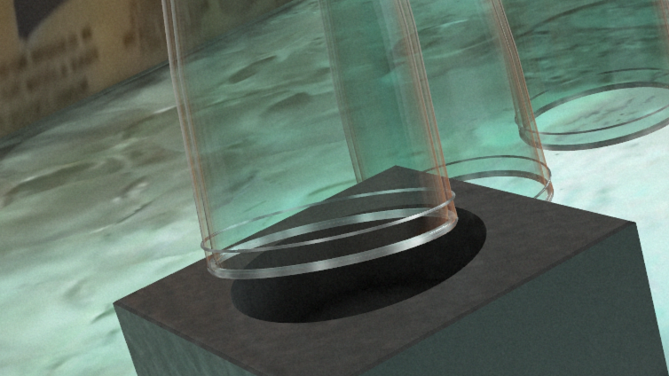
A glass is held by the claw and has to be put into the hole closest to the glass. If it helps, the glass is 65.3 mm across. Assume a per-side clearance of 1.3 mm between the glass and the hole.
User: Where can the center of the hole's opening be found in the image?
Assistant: x=357, y=259
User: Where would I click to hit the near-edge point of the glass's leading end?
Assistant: x=340, y=266
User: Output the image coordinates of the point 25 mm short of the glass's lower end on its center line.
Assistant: x=313, y=149
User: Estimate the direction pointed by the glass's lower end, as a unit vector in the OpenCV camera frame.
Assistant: [0.20, 0.97, 0.13]
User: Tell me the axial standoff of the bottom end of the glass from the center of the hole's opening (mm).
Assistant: 7.5
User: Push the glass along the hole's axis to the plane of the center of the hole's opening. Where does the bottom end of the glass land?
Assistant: x=340, y=272
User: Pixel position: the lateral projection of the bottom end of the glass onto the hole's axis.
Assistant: x=349, y=233
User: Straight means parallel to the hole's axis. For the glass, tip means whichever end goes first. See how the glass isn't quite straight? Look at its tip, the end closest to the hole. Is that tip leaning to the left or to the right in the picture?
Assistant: Left
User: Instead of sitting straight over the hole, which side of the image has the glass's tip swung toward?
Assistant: Left
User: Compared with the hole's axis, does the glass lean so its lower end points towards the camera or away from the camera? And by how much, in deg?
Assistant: 12° towards
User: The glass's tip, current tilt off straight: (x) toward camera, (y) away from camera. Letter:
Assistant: x
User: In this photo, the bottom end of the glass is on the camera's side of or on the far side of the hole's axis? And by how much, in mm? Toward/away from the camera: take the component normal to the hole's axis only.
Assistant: 4.9 mm to the camera's side
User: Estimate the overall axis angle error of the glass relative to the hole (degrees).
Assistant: 13
